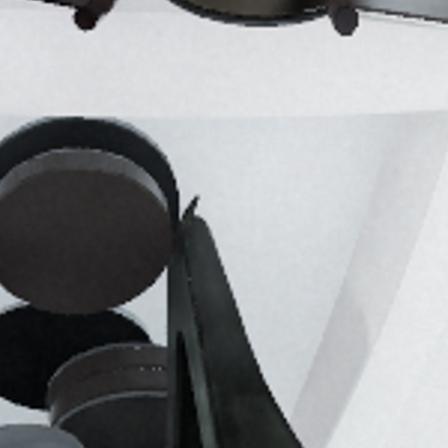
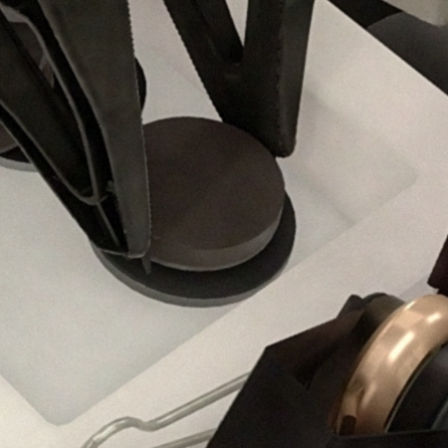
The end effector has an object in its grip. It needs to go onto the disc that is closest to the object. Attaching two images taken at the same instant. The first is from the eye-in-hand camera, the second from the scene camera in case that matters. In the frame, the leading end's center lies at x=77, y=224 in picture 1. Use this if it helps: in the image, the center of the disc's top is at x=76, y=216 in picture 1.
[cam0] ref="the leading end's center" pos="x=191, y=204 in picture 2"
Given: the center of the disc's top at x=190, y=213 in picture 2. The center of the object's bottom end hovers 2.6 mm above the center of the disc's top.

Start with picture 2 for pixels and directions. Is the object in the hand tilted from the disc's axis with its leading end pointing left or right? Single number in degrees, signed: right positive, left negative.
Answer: -0.7

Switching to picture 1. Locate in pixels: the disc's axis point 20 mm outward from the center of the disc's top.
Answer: x=79, y=284

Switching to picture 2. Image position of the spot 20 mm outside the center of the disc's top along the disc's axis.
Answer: x=201, y=143

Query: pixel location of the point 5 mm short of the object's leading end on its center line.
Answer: x=194, y=187

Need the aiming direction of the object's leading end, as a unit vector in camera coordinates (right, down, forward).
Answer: [-0.07, 0.66, 0.75]

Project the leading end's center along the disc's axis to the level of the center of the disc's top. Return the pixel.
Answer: x=189, y=213

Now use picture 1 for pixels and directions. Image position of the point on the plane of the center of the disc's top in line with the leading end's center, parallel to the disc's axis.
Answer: x=76, y=216
